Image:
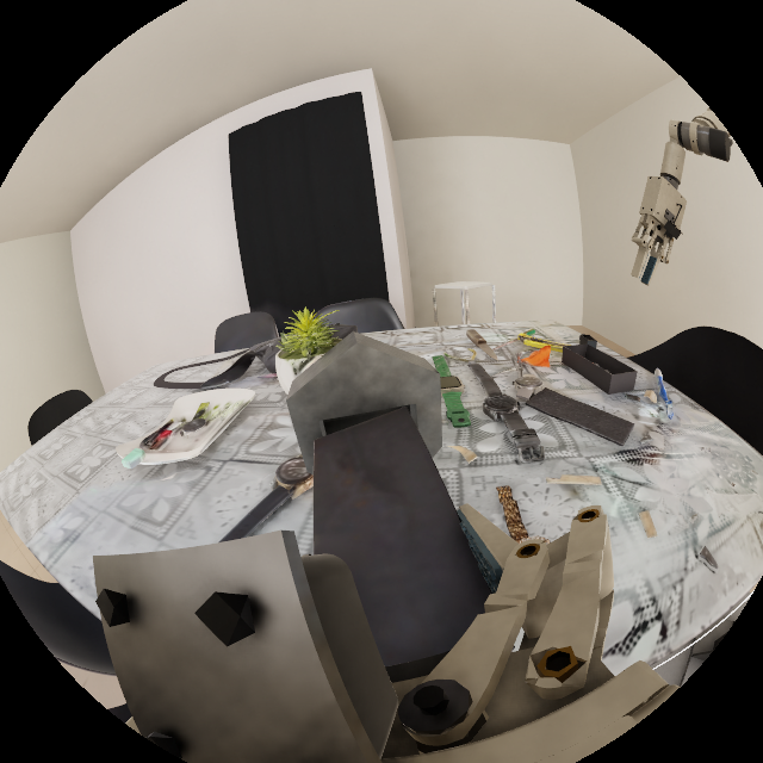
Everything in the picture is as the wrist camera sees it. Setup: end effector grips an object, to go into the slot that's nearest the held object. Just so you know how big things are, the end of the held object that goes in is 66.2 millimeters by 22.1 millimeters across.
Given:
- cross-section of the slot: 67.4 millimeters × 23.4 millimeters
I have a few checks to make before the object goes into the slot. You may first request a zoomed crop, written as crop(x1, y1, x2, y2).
crop(150, 330, 570, 750)
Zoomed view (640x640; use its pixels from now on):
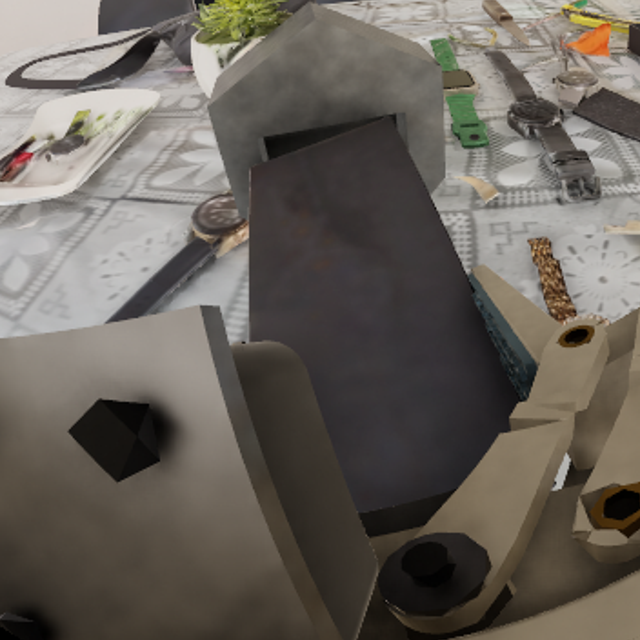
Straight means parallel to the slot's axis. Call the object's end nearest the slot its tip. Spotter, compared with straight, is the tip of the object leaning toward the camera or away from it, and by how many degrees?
Toward the camera, 5.1°
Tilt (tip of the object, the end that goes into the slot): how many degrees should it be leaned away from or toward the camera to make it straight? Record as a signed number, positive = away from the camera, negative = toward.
5.1°
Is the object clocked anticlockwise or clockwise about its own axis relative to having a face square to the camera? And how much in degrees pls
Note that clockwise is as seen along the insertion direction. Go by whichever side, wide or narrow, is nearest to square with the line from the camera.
11.8° anticlockwise
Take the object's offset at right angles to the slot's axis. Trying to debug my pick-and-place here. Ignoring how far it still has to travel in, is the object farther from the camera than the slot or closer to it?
Farther
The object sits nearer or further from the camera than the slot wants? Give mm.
Further, 1.7 mm.
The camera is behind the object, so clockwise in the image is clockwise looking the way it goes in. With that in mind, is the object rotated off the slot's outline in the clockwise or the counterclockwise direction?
It's rotated off in the counterclockwise direction.
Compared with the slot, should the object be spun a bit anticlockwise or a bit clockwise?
clockwise
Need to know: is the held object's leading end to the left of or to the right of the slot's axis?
Left
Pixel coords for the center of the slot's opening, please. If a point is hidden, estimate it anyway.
(335, 147)
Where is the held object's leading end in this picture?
(327, 160)
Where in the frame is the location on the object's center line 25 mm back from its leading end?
(334, 197)
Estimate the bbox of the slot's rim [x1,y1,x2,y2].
[256, 111, 408, 181]
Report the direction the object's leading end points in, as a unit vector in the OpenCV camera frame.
[-0.16, -0.45, 0.88]
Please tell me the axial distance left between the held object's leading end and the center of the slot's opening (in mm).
6.1
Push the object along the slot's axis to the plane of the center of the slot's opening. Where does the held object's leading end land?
(325, 153)
